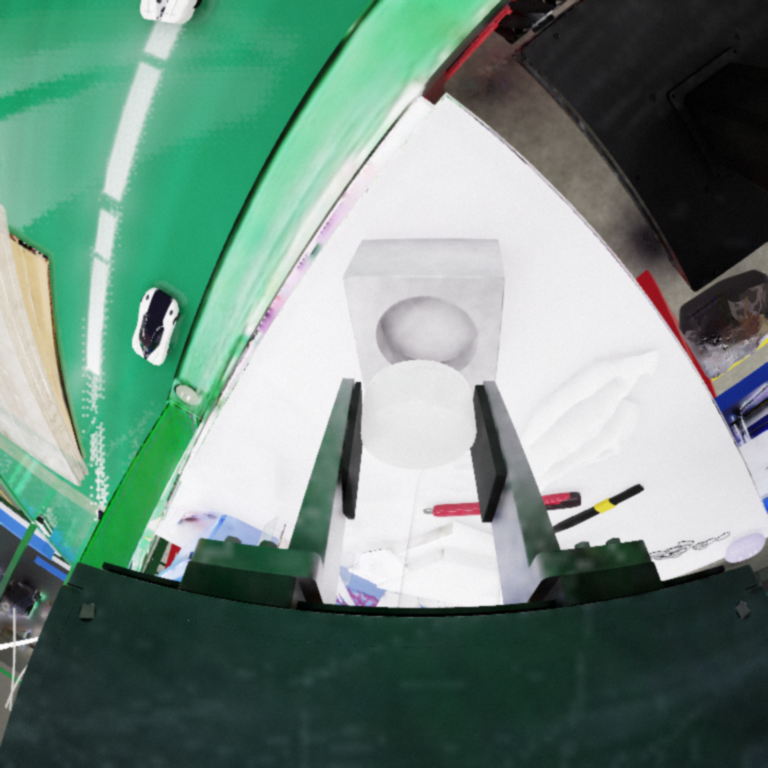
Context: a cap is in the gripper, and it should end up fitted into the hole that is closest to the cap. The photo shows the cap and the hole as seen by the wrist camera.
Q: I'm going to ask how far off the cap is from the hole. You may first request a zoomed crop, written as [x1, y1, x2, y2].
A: [280, 250, 540, 510]
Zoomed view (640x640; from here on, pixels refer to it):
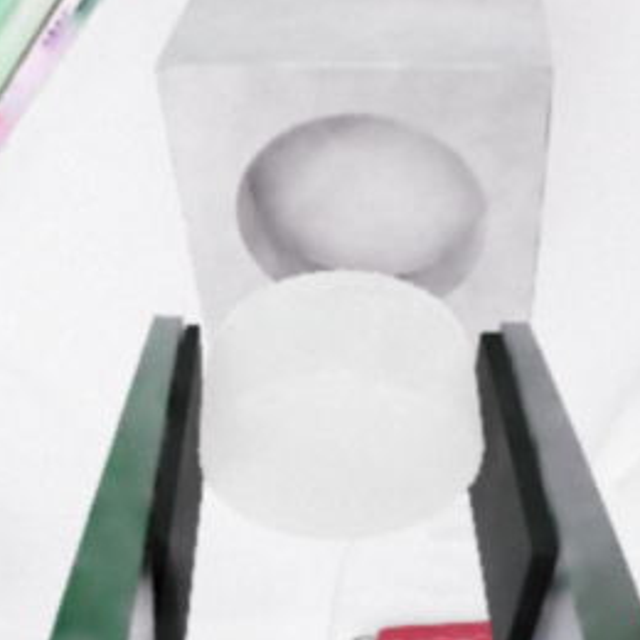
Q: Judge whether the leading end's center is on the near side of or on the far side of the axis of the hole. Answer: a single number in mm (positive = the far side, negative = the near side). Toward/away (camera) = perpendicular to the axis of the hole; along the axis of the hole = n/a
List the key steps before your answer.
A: Leading end at (338, 366), hole at (361, 222)
Gap along the axis ≈ 31.1 mm
Pushed straight in, it lands at (358, 233)
Its miss has a component of 11.1 px to the far side
Scale that way ≈ 4.66 px/mm
Offset = 11.1 / 4.66 = 2.4 mm
Answer: 2.4
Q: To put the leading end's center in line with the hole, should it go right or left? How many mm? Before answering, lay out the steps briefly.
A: Leading end at (338, 366), hole at (361, 222)
Gap along the axis ≈ 31.1 mm
Pushed straight in, it lands at (358, 233)
Its miss has a component of 1.2 px left
Scale that way ≈ 5.96 px/mm
Offset = 1.2 / 5.96 = 0.2 mm
Answer: 0.2 mm right
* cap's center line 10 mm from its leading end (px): (340, 419)
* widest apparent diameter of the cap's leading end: 262 px
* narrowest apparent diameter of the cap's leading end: 176 px
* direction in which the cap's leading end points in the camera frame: [0.03, -0.72, 0.69]
